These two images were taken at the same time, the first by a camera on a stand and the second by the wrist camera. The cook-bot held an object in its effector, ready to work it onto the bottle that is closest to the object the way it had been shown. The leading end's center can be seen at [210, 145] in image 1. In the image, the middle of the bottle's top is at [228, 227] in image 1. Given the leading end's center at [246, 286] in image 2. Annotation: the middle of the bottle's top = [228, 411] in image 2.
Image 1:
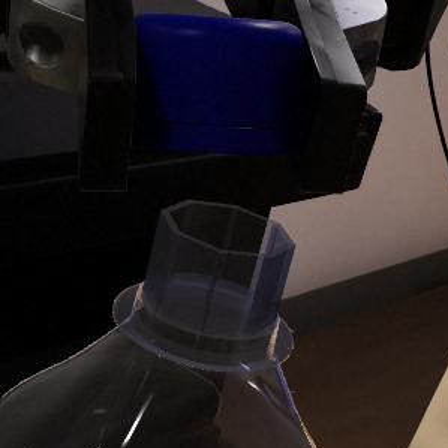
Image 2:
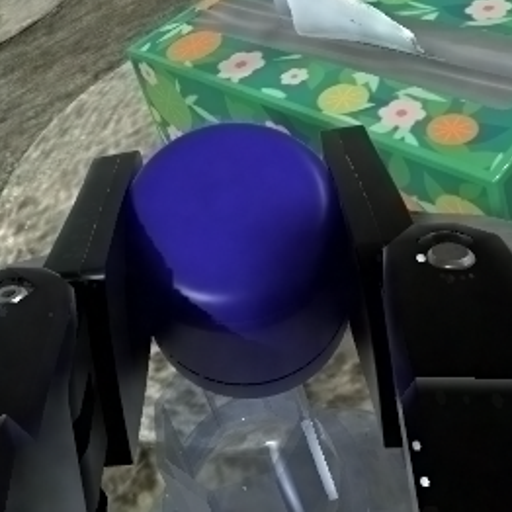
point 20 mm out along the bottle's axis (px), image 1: [256, 119]
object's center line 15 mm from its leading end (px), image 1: [215, 52]
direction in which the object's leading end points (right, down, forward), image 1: [-0.07, 0.99, 0.15]
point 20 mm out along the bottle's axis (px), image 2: [185, 310]
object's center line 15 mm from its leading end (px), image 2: [232, 225]
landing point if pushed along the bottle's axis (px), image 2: [275, 365]
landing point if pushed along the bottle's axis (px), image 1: [189, 233]
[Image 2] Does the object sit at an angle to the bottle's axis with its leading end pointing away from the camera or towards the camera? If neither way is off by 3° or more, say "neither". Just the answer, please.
away
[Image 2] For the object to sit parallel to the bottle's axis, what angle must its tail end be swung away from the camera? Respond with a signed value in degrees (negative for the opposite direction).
16
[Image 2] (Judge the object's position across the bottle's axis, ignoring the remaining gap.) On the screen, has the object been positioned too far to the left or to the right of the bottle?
It has been positioned too far to the right.
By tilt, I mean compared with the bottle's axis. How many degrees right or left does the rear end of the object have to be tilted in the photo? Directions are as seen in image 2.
4° left.
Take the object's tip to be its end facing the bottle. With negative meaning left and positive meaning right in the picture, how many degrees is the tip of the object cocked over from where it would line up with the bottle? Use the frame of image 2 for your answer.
-4°
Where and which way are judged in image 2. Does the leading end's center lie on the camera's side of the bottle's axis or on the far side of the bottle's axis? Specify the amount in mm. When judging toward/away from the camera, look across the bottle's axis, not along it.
3.3 mm to the far side
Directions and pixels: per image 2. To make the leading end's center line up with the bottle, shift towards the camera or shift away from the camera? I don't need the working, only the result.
towards
